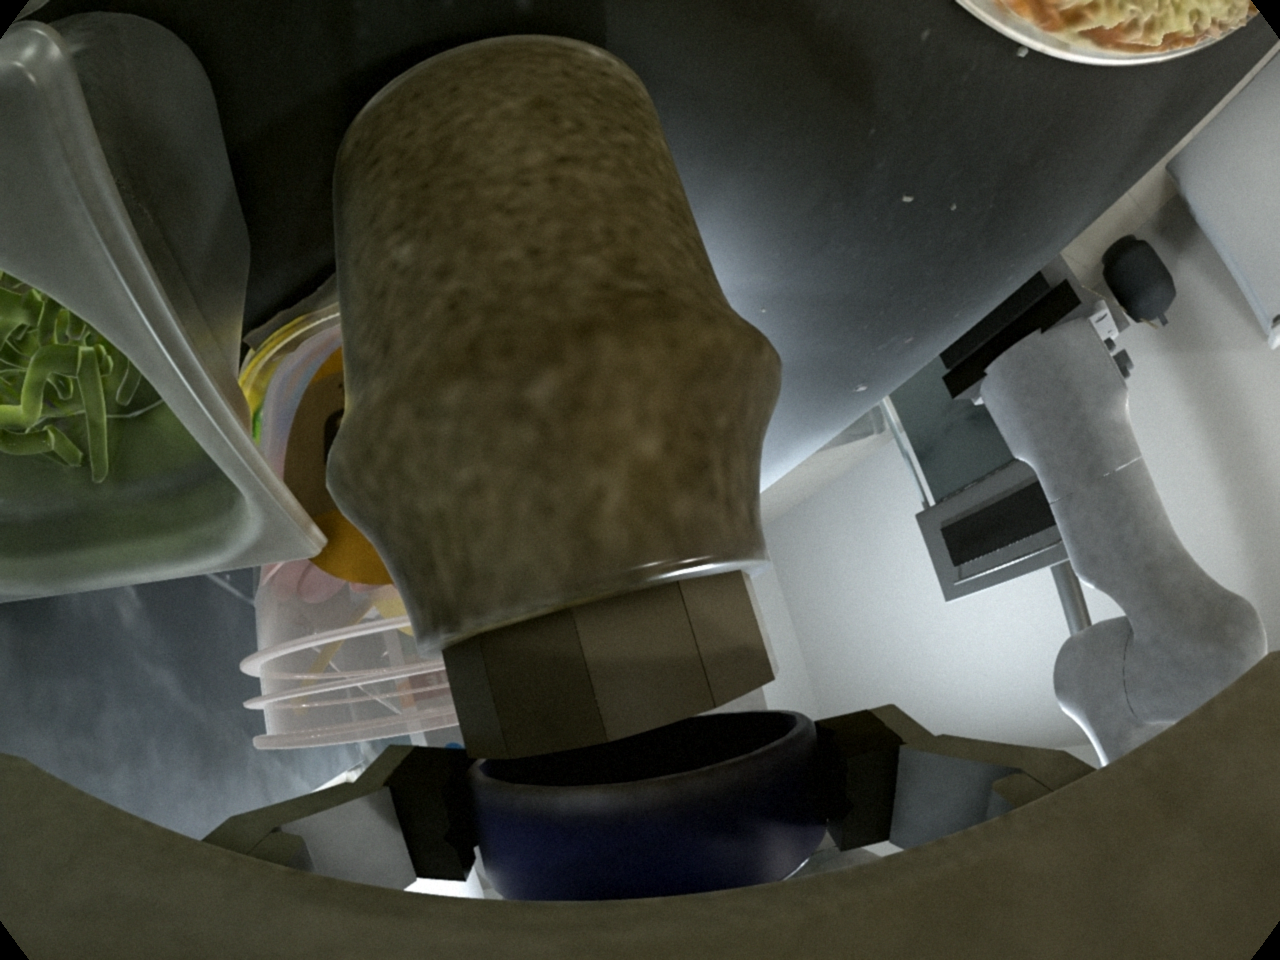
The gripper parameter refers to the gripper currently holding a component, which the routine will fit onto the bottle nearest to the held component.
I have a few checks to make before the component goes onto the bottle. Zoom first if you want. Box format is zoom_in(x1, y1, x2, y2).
zoom_in(360, 330, 990, 960)
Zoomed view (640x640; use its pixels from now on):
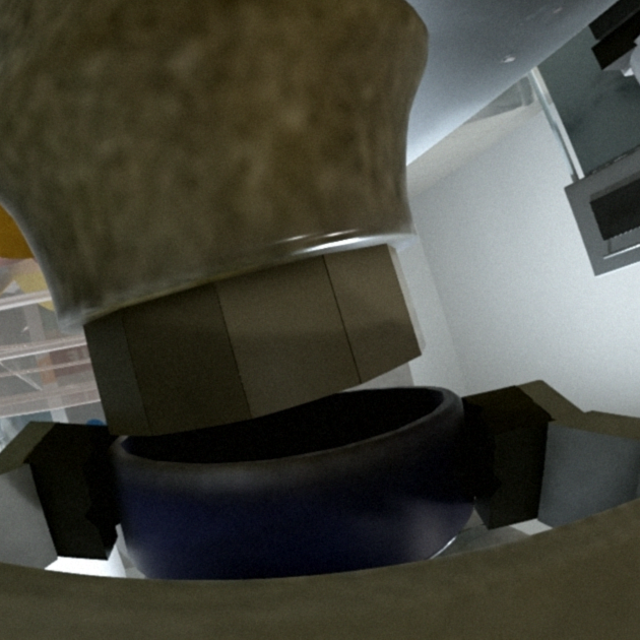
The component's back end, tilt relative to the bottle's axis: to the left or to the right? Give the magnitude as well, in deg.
left, 7°
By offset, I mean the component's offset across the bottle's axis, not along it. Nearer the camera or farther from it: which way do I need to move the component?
Nearer the camera.
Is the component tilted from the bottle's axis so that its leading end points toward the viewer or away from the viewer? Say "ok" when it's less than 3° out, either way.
ok
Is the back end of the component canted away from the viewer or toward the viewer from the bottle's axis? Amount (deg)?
away, 1°
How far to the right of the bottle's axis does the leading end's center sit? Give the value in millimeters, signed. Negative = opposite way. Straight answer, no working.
+0.7
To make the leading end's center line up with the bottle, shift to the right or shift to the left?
left
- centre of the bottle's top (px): (270, 391)
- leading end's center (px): (283, 420)
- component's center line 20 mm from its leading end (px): (301, 531)
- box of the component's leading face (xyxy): [106, 384, 461, 468]
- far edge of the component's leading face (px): (276, 399)
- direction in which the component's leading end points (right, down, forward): [-0.15, -0.94, 0.31]
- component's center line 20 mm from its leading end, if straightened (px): (316, 528)
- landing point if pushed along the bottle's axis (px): (273, 388)
